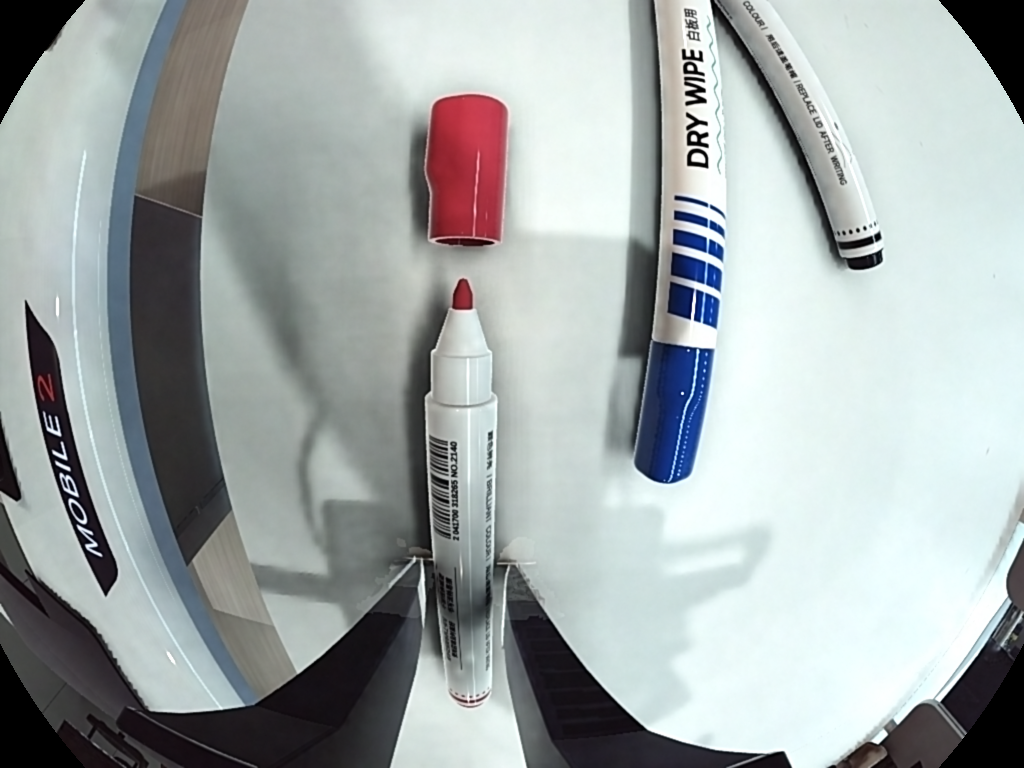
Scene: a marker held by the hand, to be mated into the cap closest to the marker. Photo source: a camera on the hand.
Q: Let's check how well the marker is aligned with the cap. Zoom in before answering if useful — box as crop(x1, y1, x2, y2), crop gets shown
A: crop(370, 190, 610, 430)
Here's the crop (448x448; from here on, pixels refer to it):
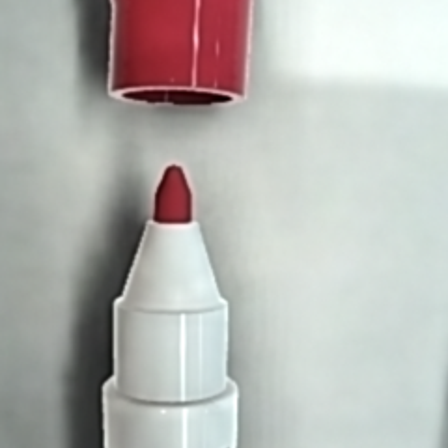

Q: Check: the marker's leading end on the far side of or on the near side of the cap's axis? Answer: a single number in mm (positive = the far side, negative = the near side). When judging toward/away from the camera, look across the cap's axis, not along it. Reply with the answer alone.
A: -4.7

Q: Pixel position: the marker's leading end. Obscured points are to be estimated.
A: (174, 164)

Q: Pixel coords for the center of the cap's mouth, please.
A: (177, 97)

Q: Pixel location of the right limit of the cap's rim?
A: (233, 99)

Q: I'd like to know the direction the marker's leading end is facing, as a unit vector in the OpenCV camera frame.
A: [0.04, -0.96, -0.27]

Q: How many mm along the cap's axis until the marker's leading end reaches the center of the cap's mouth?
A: 7.7 mm

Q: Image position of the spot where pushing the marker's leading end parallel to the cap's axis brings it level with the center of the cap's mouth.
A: (177, 91)

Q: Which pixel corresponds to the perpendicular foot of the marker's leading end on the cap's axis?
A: (174, 166)
